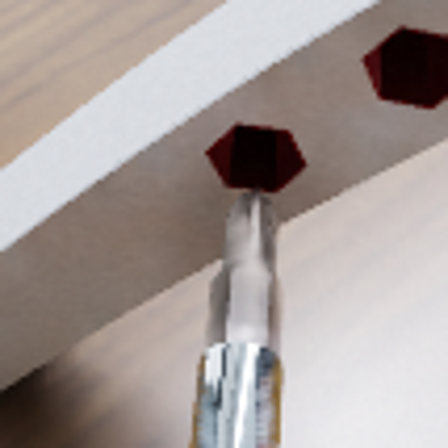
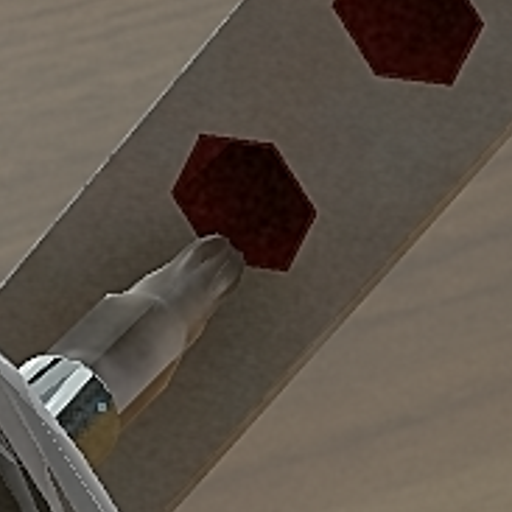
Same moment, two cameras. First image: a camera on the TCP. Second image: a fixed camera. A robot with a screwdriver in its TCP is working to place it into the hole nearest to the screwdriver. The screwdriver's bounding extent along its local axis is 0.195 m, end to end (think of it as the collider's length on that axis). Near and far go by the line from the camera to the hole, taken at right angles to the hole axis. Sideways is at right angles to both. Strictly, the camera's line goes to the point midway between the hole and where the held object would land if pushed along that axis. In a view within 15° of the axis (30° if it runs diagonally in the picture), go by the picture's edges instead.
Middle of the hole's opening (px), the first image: (256, 159)
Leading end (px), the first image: (255, 194)
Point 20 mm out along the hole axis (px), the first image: (246, 289)
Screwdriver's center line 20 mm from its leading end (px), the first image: (244, 331)
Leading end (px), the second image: (227, 252)
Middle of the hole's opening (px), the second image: (243, 203)
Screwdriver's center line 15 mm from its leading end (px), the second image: (129, 347)
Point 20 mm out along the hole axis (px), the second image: (113, 327)
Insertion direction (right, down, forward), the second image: [0.46, -0.42, 0.78]
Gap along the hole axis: 3.7 mm
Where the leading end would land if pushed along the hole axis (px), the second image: (250, 229)
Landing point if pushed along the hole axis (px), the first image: (256, 172)
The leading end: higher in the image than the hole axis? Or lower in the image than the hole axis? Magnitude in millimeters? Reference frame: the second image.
1.7 mm lower
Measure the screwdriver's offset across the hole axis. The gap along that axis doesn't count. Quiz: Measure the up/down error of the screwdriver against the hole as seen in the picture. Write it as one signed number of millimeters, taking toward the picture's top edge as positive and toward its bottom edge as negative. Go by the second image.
-1.7 mm
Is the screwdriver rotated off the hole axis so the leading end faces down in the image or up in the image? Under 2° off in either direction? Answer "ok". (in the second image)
ok
